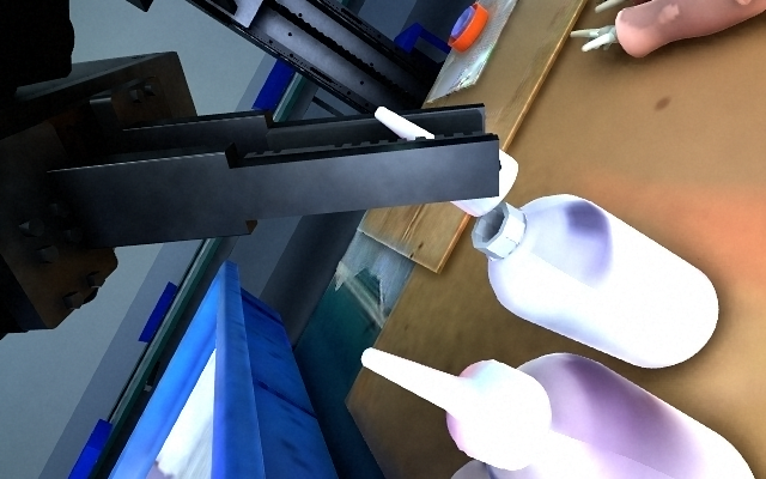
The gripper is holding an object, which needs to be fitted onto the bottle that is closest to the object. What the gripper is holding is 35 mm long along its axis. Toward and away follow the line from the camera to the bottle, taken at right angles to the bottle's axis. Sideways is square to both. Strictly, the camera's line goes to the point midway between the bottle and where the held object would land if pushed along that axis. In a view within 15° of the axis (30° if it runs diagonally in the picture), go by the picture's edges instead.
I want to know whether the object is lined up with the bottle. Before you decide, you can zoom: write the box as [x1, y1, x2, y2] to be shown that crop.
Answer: [330, 70, 580, 320]
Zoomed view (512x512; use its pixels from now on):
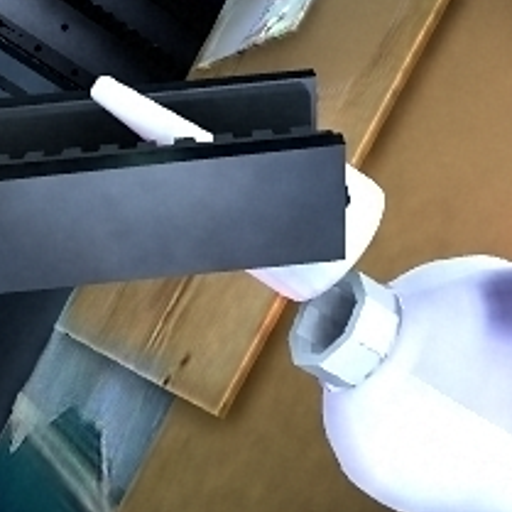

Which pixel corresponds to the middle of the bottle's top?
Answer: [325, 317]

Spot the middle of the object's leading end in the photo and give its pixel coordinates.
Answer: [336, 244]

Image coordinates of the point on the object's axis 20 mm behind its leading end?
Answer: [205, 156]

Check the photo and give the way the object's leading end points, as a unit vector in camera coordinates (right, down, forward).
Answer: [0.82, 0.46, 0.35]

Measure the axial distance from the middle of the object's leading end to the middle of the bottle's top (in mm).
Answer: 0

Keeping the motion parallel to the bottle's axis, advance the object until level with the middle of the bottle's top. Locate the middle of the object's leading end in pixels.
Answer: [338, 245]

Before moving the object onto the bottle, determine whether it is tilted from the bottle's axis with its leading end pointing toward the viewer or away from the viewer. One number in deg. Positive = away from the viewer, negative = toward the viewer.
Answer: 0

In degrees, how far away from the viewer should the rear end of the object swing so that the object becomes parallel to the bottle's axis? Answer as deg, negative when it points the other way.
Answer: 0

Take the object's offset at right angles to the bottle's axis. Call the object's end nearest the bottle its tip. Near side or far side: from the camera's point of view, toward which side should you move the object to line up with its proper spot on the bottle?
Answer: Near side

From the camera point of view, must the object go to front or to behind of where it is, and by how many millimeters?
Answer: To front, 7 mm
